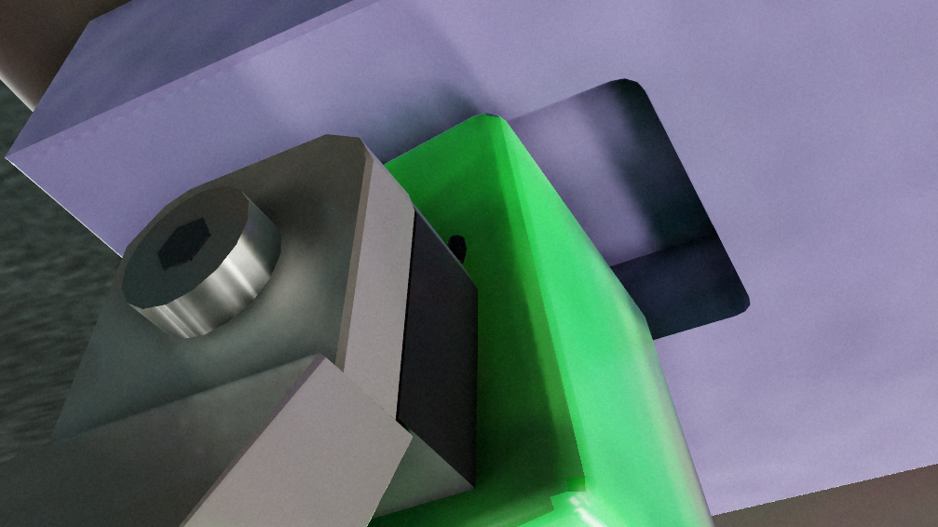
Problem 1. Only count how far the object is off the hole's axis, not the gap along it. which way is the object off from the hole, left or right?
left
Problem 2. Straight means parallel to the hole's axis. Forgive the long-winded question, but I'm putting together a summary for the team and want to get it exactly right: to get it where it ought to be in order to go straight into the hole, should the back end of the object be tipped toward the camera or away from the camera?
Away
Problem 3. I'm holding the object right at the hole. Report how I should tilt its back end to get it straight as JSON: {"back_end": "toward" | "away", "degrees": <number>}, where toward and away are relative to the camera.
{"back_end": "away", "degrees": 3}
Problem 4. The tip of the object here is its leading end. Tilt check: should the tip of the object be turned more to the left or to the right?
right
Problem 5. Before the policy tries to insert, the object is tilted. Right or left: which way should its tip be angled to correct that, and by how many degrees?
Right, 10 degrees
